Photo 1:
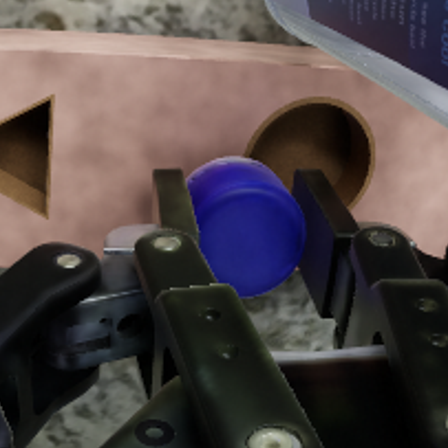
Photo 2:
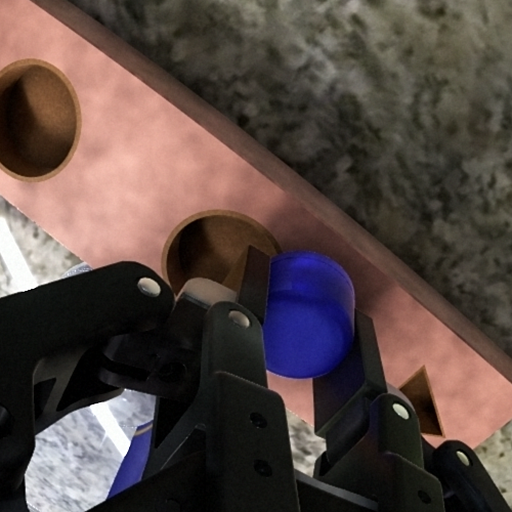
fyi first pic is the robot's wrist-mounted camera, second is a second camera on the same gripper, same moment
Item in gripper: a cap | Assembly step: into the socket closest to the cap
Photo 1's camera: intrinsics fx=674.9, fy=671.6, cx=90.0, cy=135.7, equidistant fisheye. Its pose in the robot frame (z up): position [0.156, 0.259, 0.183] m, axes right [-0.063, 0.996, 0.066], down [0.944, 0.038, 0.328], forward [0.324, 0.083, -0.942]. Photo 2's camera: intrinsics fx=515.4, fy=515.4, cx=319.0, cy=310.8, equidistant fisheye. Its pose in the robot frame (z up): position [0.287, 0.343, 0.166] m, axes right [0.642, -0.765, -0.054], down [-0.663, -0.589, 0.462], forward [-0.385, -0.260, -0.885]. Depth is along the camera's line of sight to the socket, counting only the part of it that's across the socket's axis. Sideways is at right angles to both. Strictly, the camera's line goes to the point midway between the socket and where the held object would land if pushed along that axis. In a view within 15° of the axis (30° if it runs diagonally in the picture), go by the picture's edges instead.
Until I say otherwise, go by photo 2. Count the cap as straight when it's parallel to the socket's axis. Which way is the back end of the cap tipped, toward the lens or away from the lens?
Away from the lens

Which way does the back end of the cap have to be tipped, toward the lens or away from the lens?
Toward the lens

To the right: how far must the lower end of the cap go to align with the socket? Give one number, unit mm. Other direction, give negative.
-24.9

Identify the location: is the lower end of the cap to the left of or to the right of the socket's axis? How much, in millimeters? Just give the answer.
Right, 24.9 mm

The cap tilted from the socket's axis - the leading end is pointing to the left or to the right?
Left

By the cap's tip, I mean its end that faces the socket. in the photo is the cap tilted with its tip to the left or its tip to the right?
left
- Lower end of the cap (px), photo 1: (230, 213)
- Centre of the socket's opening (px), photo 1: (310, 167)
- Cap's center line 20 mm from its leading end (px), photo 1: (246, 243)
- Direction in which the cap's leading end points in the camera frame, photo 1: [0.01, -0.25, 0.97]
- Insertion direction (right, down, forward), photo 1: [-0.07, -0.33, 0.94]
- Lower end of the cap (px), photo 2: (302, 296)
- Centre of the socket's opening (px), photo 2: (222, 272)
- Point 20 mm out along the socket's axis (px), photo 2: (206, 301)
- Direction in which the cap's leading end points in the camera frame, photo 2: [0.05, -0.56, 0.83]
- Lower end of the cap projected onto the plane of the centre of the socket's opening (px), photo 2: (303, 289)
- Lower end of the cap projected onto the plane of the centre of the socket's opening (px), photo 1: (226, 205)

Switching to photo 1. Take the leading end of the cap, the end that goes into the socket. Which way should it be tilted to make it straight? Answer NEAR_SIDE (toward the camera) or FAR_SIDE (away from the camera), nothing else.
NEAR_SIDE
